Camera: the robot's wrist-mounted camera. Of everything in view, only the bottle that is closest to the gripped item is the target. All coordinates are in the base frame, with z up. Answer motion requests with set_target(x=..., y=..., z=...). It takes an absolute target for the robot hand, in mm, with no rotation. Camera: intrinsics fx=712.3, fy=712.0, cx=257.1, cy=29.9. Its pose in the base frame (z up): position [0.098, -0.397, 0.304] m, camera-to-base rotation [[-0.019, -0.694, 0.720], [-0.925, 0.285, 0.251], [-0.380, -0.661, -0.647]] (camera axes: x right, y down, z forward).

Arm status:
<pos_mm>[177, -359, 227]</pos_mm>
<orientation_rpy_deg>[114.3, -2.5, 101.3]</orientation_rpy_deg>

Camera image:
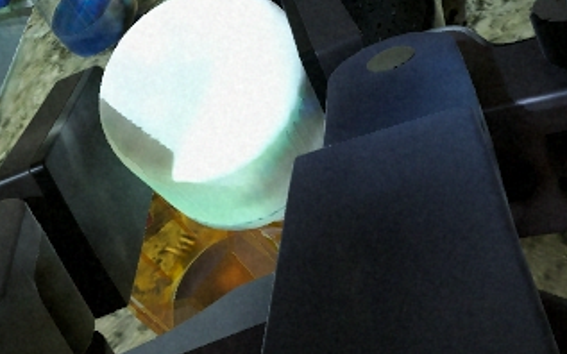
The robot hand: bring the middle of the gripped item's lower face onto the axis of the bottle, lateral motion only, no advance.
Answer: set_target(x=167, y=-341, z=227)
